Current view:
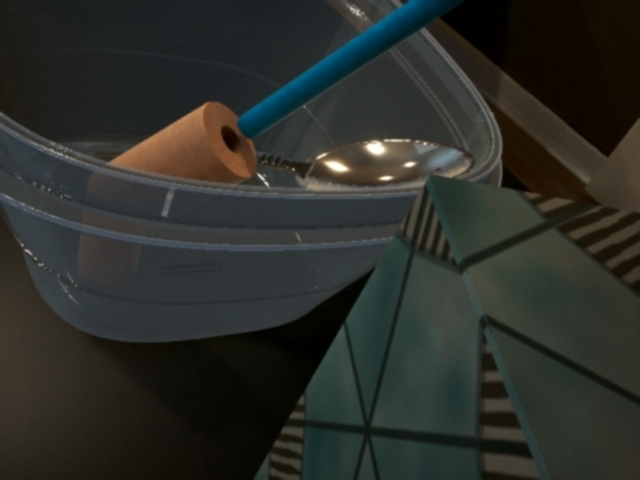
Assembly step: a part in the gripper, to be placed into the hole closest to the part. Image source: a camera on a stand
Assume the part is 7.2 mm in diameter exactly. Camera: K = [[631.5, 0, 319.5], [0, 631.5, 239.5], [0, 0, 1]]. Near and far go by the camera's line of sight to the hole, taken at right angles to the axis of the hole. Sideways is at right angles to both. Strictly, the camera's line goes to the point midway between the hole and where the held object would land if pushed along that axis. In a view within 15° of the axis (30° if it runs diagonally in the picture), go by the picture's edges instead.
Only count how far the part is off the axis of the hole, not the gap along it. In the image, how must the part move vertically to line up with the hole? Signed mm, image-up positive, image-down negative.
-0.7 mm
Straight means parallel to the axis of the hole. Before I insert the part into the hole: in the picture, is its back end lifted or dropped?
Lifted
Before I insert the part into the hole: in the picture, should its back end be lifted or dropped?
Dropped
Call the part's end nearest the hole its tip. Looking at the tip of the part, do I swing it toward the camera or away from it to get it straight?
Toward
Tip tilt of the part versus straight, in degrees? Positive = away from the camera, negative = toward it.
+2°
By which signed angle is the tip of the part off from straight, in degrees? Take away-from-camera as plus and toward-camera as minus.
+2°
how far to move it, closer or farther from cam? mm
closer, 5.7 mm
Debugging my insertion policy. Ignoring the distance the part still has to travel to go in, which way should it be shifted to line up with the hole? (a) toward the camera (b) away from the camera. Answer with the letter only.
a
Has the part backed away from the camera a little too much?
Yes
